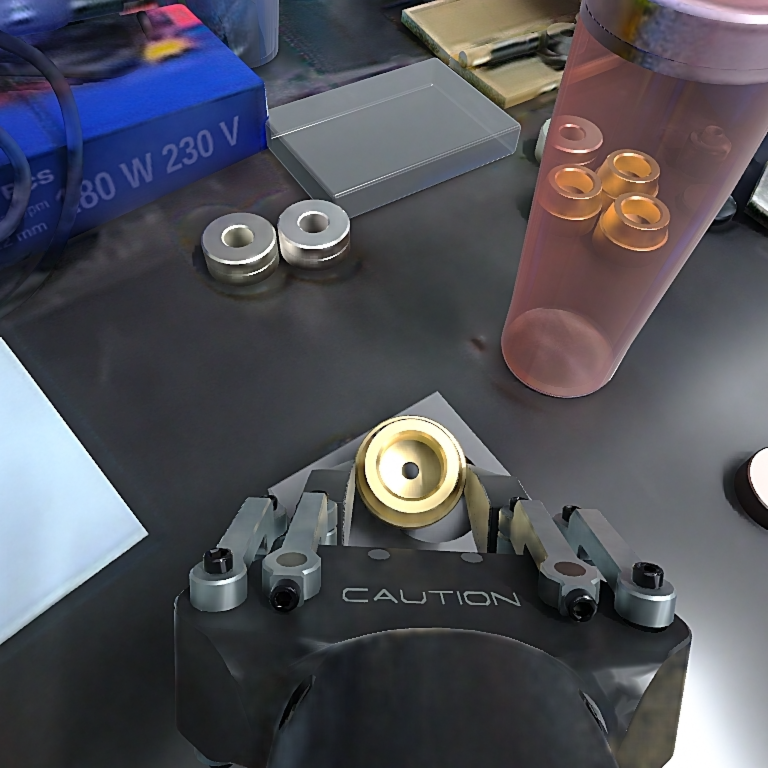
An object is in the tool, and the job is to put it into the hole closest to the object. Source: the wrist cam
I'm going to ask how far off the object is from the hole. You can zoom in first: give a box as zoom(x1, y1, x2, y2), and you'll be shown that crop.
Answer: zoom(260, 330, 520, 590)
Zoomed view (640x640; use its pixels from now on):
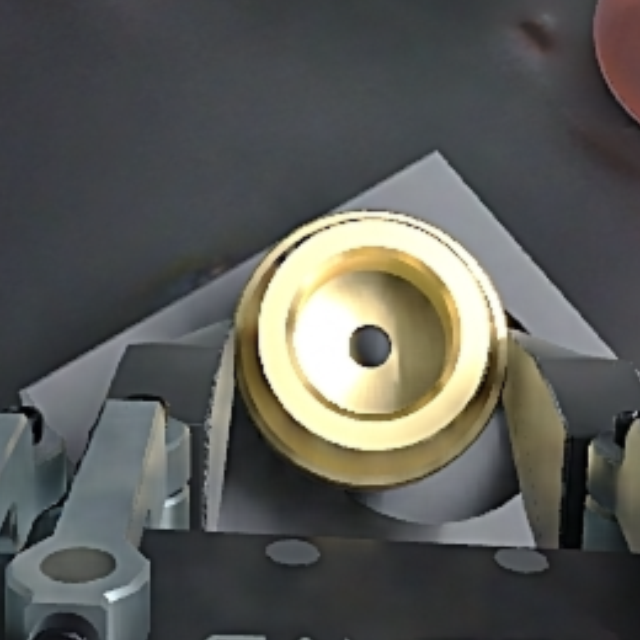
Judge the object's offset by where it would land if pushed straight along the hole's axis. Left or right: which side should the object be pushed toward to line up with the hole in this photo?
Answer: right
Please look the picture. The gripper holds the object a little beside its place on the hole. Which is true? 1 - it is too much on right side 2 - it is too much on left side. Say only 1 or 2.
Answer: 2
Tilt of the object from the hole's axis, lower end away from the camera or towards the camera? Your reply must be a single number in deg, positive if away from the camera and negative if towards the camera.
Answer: 18
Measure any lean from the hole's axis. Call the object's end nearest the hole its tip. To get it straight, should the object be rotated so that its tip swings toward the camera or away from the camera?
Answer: Toward the camera
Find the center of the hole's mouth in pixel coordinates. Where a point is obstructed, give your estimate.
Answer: [427, 396]
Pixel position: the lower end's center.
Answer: [366, 358]
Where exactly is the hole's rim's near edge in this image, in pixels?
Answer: [404, 520]
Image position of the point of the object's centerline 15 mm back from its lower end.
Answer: [370, 344]
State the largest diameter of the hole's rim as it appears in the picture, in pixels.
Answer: 263
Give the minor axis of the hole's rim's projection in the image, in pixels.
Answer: 238
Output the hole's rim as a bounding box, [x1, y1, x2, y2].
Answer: [297, 281, 558, 523]
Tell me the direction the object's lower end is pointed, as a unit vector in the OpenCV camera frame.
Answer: [0.00, 0.27, 0.96]
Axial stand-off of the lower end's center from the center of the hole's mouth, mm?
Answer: 9.2 mm
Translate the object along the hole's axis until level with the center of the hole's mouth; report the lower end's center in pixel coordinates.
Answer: [362, 383]
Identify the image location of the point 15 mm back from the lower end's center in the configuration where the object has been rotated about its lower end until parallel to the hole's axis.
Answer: [373, 313]
